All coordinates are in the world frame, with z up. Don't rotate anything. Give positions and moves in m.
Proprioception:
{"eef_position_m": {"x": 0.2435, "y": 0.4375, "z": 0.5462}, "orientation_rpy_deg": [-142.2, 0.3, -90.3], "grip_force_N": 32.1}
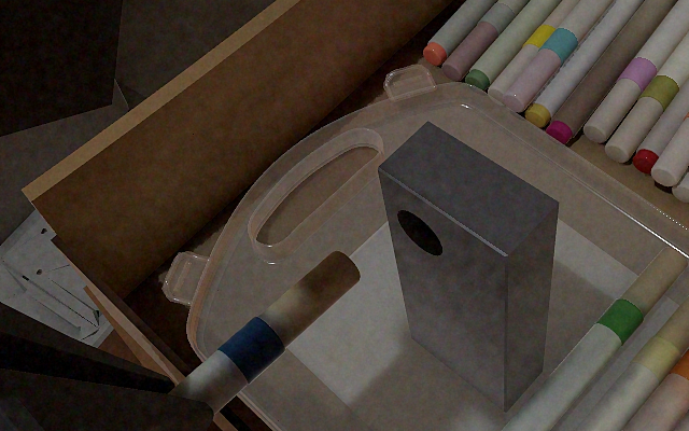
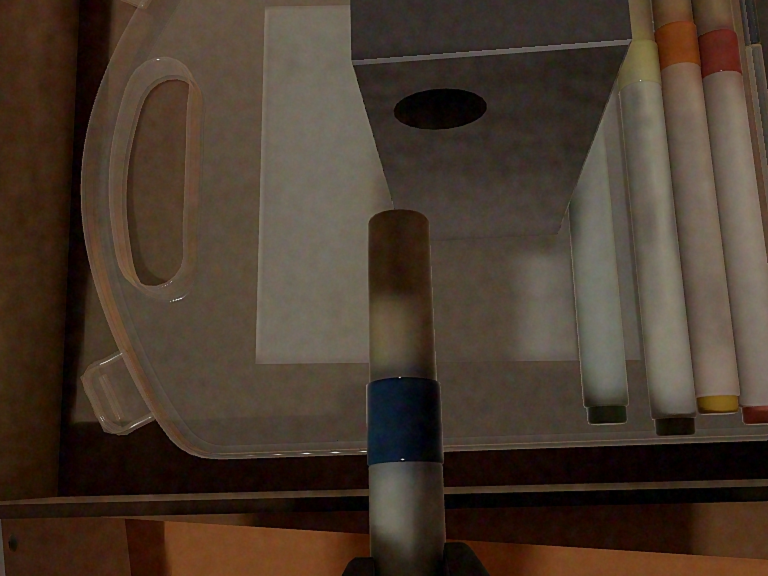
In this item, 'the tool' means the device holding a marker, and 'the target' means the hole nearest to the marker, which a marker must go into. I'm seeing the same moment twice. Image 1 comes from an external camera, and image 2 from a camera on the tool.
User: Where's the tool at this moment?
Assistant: {"x": 0.2435, "y": 0.4375, "z": 0.5462}
